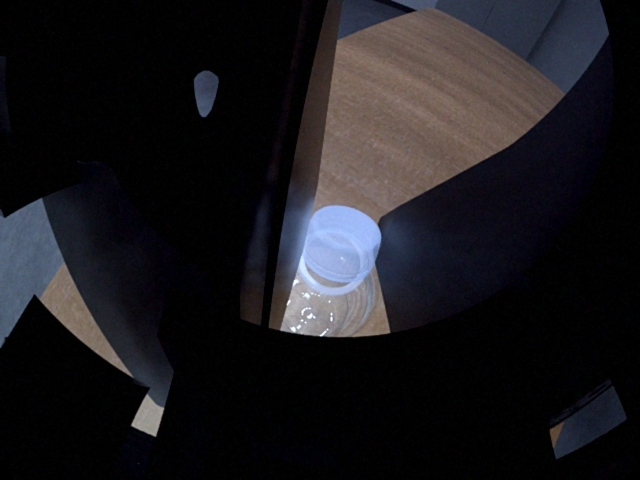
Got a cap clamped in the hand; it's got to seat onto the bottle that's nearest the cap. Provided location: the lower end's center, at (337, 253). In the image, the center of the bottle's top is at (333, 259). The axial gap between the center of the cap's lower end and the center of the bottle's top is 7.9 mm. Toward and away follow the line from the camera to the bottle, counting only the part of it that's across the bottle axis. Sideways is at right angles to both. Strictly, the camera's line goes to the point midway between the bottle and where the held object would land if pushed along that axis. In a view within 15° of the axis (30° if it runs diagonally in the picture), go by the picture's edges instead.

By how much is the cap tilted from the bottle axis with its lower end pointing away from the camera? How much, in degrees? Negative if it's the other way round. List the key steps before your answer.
Lower end at (337, 253)
10 mm back along its center line: (344, 233)
If it were straight, that would be at (342, 243)
The difference has a component of 11.1 px away from the camera
At about 2.58 px/mm, that's 11.1 / 2.58 = 4.3 mm
Its top leans asin(4.3 / 10) = 25° that way, so its lower end points towards the camera
Answer: -25
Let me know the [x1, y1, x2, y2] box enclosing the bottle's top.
[296, 226, 368, 294]
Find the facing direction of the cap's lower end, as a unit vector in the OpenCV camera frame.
[-0.21, 0.74, 0.64]
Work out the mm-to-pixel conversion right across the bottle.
2.5
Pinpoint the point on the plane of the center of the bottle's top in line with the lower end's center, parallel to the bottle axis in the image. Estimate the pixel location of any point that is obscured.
(334, 260)
